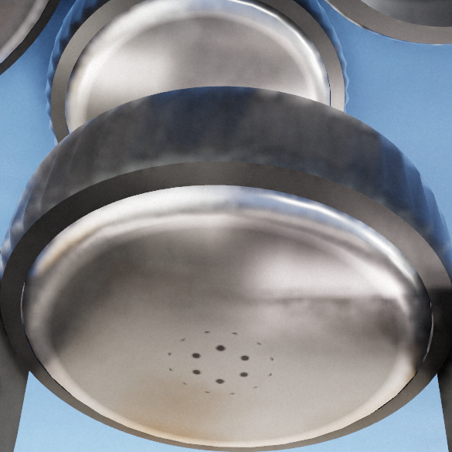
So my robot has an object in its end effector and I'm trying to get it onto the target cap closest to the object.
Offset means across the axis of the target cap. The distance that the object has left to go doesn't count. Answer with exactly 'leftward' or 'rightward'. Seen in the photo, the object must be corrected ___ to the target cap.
leftward

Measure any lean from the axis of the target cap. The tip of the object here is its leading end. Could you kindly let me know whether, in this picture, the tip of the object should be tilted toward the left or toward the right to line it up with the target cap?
The tip should be tilted toward the left.

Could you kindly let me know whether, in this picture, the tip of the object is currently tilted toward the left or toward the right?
The tip is tilted toward the right.

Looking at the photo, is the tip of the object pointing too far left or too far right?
It's pointing too far right.
